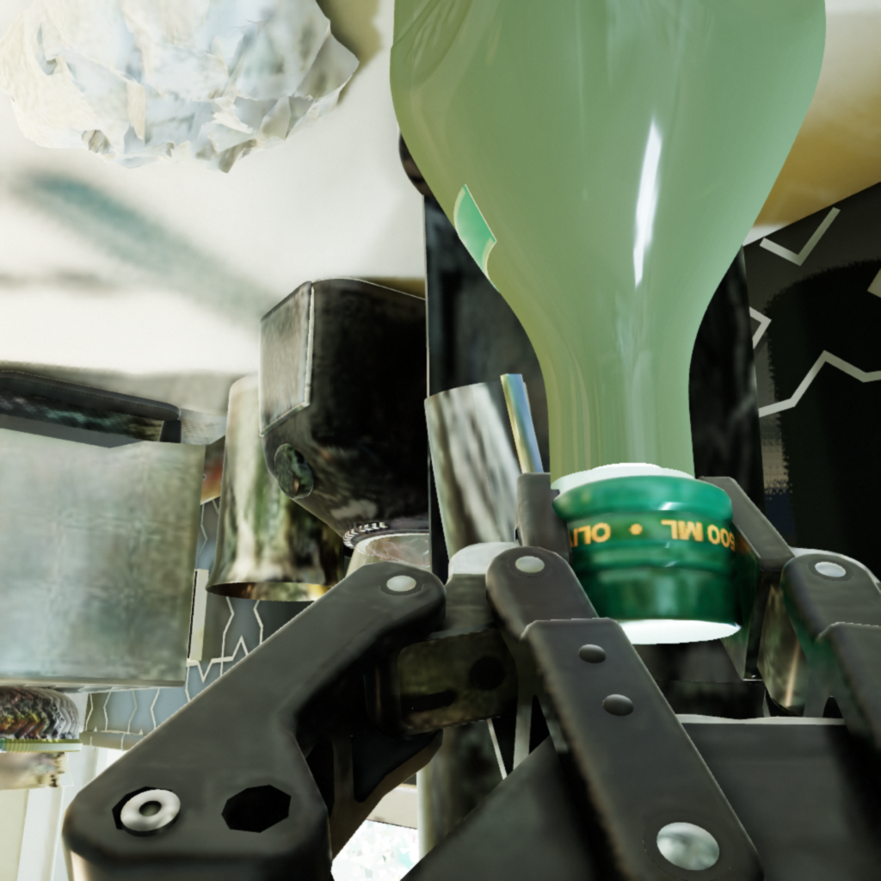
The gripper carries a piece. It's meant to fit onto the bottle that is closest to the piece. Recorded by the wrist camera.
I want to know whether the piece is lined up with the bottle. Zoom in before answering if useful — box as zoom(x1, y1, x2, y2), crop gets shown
zoom(480, 380, 810, 710)
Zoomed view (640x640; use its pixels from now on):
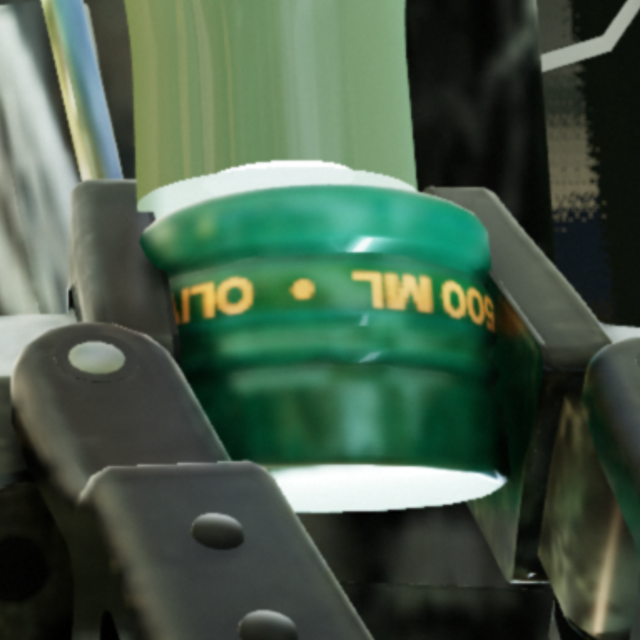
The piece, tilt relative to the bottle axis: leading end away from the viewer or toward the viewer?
away
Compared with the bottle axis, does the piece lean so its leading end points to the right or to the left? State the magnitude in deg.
right, 0.2°
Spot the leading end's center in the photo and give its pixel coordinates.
[307, 232]
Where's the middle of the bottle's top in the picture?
[275, 204]
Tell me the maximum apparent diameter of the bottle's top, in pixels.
281 px
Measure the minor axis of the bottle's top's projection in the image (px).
68 px
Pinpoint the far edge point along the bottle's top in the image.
[278, 235]
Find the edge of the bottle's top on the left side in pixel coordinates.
[136, 210]
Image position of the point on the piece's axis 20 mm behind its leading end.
[320, 453]
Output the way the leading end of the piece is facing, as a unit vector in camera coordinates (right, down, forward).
[0.02, -0.94, 0.35]
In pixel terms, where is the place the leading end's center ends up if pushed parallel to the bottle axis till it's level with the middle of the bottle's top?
[305, 202]
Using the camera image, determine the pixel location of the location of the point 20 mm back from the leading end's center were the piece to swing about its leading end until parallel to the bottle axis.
[321, 455]
